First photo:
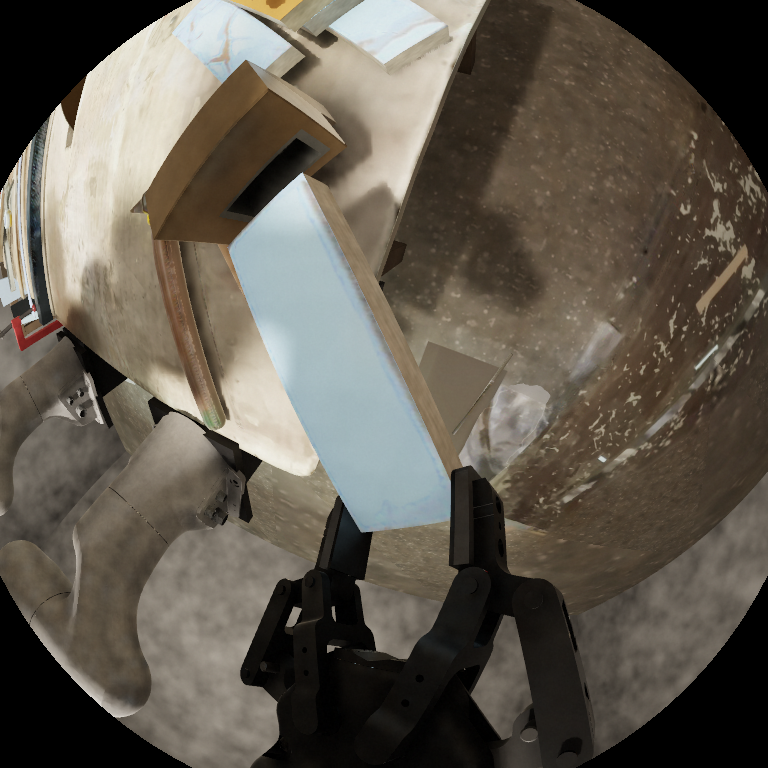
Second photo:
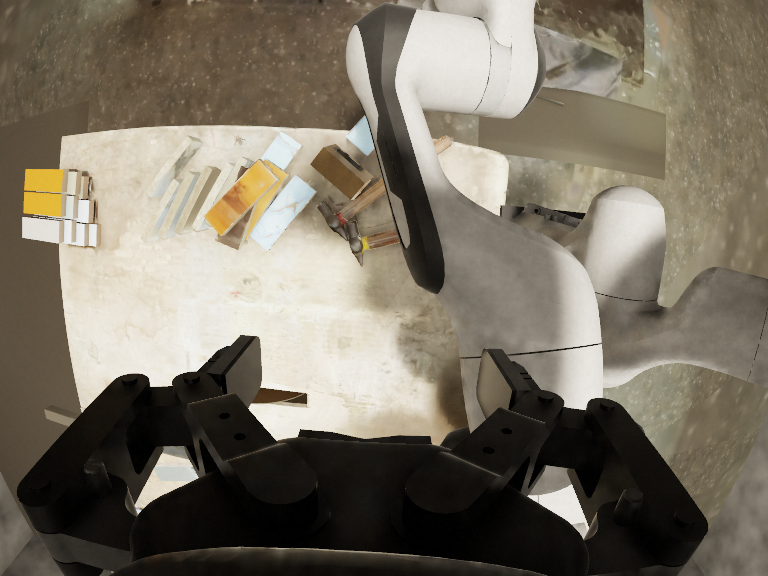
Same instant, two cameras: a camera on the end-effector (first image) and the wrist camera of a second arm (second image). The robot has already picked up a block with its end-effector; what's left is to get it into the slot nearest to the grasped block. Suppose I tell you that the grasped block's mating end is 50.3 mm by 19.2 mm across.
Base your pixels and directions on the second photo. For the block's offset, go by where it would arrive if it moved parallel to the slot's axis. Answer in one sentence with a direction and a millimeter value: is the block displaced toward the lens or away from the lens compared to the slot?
It is displaced 15 mm toward the lens.

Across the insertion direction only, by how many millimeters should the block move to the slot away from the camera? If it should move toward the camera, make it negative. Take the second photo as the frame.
+15 mm

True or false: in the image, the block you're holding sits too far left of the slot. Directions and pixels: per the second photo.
True

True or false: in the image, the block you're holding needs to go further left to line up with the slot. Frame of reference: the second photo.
False

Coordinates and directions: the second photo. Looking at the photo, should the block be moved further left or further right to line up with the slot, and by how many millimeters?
Further right, 3 mm

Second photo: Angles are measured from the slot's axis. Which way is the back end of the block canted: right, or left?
It's canted right.

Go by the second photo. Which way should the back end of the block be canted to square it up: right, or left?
It should be canted left.
